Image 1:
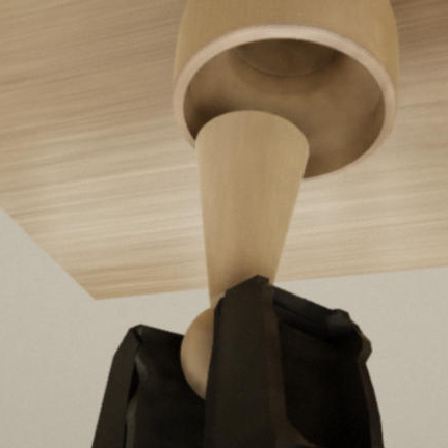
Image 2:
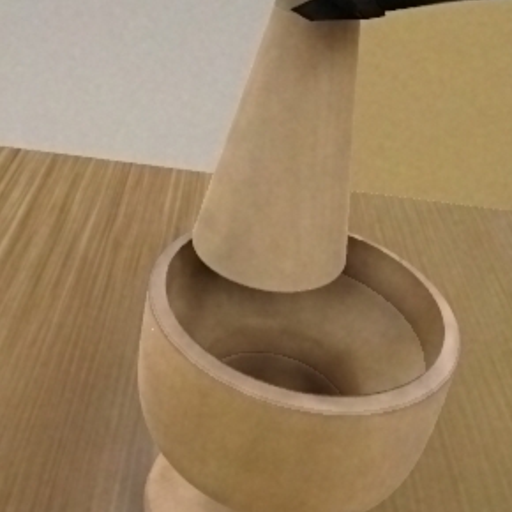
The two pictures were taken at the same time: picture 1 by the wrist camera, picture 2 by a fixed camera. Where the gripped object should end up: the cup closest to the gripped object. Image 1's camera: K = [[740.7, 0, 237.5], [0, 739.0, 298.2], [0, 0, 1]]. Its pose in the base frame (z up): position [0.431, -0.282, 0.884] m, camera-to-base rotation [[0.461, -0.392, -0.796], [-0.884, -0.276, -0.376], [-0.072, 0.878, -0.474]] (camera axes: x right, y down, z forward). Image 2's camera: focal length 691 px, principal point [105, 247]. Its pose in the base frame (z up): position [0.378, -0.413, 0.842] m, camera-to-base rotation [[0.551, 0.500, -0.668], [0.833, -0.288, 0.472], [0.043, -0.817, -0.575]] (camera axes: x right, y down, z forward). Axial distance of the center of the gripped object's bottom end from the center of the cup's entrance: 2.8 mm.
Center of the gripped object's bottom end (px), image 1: [252, 148]
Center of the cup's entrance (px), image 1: [283, 115]
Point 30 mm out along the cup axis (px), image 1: [276, 233]
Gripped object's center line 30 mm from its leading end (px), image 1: [241, 266]
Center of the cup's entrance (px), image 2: [300, 296]
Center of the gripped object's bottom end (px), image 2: [267, 246]
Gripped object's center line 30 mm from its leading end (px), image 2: [303, 71]
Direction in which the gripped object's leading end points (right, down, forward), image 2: [-0.04, 0.82, 0.57]
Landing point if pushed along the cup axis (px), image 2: [264, 260]
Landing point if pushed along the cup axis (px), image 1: [252, 138]
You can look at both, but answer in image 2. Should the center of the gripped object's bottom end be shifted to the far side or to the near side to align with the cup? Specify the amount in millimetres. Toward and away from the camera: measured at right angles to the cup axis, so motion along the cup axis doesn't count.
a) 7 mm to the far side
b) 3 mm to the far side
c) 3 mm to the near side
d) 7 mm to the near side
d
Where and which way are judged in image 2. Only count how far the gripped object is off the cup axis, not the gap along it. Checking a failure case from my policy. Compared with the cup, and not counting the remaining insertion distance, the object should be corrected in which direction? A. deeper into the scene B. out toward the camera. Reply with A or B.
B
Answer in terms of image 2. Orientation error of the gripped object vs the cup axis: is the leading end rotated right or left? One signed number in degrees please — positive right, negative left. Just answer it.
0
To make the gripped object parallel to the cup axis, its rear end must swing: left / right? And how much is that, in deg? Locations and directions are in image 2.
0°
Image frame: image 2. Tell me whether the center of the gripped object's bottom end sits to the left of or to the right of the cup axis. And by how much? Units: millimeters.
Left, 7 mm
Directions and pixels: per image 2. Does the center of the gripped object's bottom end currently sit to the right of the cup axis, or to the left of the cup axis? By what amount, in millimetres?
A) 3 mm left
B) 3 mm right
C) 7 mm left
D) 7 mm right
C
